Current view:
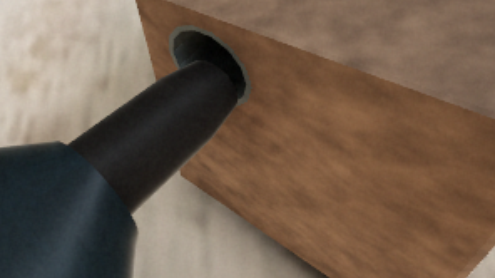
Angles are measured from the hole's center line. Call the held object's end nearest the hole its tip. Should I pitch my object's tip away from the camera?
No.

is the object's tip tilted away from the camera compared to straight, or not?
yes

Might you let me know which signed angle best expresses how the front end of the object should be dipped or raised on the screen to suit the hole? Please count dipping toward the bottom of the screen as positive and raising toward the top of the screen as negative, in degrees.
-3°

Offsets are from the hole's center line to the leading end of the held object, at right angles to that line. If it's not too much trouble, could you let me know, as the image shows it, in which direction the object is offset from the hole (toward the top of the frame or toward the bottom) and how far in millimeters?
Toward the bottom of the frame, 2.8 mm
